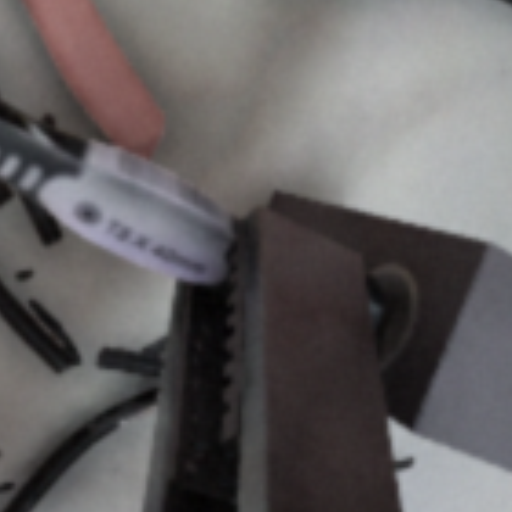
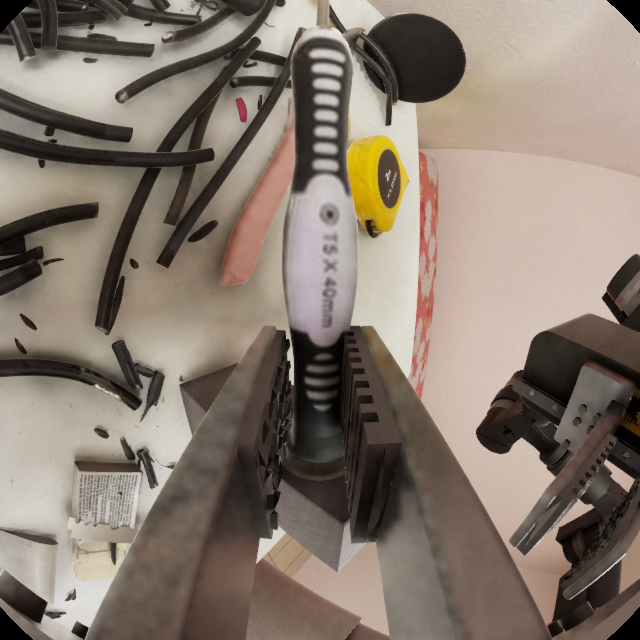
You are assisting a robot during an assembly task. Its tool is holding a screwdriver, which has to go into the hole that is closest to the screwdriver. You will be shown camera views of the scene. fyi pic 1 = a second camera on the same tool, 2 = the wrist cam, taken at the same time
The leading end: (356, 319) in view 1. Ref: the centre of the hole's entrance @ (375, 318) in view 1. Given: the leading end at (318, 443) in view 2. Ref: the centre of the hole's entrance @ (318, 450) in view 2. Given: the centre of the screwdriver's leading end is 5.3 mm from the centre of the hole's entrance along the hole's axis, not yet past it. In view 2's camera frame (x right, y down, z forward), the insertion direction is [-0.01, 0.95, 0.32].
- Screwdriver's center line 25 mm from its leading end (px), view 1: (251, 268)
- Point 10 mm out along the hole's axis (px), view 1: (337, 300)
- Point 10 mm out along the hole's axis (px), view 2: (319, 424)
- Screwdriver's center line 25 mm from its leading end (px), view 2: (319, 360)
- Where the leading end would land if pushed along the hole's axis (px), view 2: (318, 456)
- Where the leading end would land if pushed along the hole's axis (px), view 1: (376, 329)
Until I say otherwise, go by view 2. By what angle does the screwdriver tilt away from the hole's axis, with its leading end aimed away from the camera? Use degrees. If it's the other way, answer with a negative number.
-1.5
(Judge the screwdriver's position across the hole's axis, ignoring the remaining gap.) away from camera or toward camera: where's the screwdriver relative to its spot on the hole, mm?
toward camera, 2 mm
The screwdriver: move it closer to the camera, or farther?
Farther
